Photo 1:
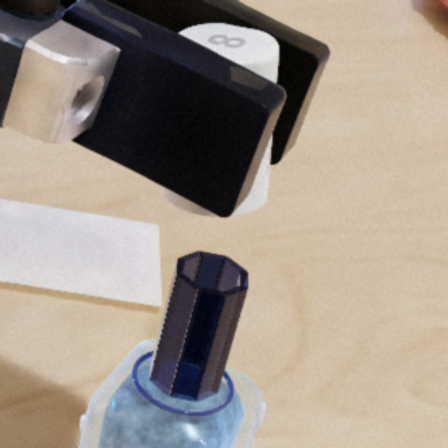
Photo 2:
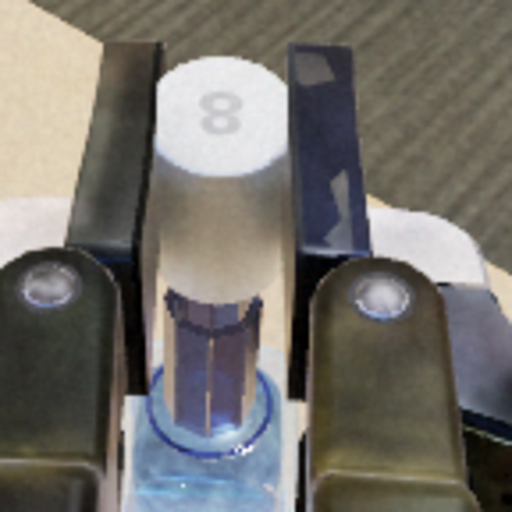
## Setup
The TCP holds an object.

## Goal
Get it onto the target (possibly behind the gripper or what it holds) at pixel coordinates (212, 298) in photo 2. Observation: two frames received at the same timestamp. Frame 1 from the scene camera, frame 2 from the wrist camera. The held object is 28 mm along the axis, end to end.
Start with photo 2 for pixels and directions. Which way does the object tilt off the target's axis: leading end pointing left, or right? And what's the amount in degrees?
right, 0.6°

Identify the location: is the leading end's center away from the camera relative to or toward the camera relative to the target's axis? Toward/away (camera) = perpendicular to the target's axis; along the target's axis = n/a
toward

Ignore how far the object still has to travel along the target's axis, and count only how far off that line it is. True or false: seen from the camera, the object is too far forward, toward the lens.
True

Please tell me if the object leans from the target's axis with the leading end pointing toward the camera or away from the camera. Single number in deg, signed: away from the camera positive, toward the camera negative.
9.6

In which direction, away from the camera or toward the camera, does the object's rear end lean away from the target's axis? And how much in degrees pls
toward, 9.6°
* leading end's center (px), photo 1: [214, 193]
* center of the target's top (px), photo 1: [213, 273]
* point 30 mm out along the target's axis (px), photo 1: [253, 125]
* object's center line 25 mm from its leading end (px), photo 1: [225, 56]
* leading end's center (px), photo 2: [218, 243]
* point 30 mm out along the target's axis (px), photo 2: [219, 143]
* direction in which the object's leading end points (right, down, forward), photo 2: [0.02, 0.64, 0.77]
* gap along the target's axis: 15.3 mm
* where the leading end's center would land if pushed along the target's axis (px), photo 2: [215, 317]
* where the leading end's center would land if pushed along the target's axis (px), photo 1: [195, 267]

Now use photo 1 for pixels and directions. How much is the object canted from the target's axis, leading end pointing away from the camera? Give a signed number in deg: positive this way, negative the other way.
-3.0

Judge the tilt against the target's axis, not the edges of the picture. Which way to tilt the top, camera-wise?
Toward the camera.

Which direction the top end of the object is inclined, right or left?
It is inclined to the left.

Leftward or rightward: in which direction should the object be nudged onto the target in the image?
Rightward
